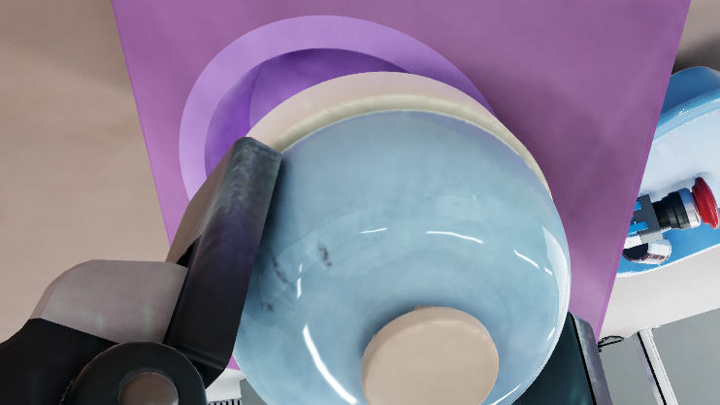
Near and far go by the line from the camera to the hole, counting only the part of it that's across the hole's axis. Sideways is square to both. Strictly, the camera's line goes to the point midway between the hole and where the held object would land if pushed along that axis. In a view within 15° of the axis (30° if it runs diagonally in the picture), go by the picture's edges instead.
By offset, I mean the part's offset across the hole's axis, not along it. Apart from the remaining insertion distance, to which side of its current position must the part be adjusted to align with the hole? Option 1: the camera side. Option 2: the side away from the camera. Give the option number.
2
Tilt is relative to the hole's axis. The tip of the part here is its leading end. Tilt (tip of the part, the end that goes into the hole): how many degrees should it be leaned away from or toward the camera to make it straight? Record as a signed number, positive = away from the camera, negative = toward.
-16°
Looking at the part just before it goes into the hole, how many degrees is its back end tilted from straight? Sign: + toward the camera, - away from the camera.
+16°
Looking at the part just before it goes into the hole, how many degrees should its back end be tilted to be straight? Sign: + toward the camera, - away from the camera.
-16°
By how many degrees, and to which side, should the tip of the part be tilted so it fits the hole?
18° to the right
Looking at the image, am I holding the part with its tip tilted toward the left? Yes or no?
Yes
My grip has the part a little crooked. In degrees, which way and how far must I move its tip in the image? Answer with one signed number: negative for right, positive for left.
-18°
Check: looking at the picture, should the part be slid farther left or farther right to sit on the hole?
Farther left
